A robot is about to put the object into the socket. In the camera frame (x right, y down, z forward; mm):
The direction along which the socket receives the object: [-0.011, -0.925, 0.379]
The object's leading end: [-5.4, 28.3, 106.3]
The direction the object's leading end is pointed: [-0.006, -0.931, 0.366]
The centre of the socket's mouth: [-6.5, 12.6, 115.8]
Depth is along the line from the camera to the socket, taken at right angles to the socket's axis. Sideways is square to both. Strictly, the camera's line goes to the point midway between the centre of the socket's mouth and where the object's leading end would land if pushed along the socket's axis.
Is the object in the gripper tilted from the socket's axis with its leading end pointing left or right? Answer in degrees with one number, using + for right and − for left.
0
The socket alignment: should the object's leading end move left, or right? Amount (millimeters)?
left, 0.8 mm
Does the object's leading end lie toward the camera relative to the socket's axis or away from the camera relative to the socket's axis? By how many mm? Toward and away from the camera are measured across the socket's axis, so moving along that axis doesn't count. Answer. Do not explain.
toward, 2.8 mm
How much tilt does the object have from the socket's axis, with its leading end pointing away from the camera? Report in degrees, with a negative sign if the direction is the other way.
-1
